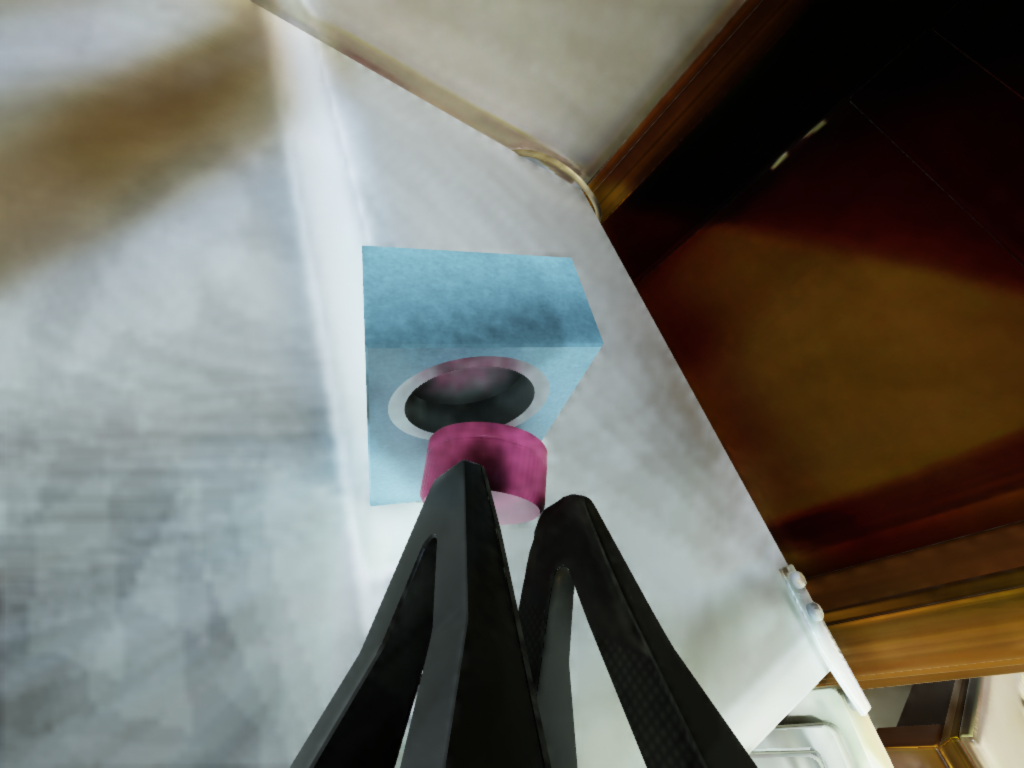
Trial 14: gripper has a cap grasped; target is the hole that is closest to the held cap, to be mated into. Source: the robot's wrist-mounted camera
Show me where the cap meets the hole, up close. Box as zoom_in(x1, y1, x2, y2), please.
zoom_in(360, 290, 630, 560)
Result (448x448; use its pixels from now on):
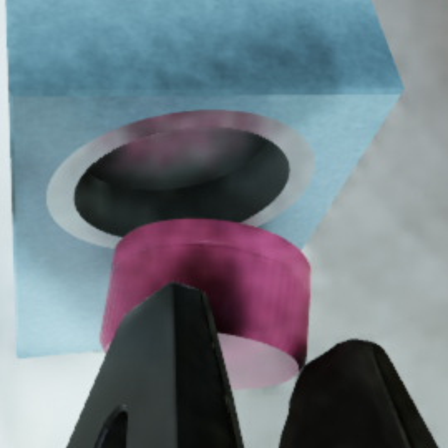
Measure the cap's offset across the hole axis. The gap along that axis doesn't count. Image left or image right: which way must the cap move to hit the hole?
Image left
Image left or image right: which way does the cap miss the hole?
Image right
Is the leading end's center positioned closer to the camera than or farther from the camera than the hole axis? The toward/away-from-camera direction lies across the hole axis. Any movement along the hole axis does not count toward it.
Farther
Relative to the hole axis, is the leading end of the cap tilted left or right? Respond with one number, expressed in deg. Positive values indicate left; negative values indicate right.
-15
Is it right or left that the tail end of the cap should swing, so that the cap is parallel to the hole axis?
Right
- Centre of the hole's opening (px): (184, 190)
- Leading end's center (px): (212, 262)
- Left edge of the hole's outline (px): (76, 209)
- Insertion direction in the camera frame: [-0.19, -0.83, 0.52]
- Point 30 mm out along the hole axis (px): (219, 393)
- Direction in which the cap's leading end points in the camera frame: [0.07, -0.85, 0.53]
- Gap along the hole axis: 6.1 mm
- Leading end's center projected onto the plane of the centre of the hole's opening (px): (206, 228)
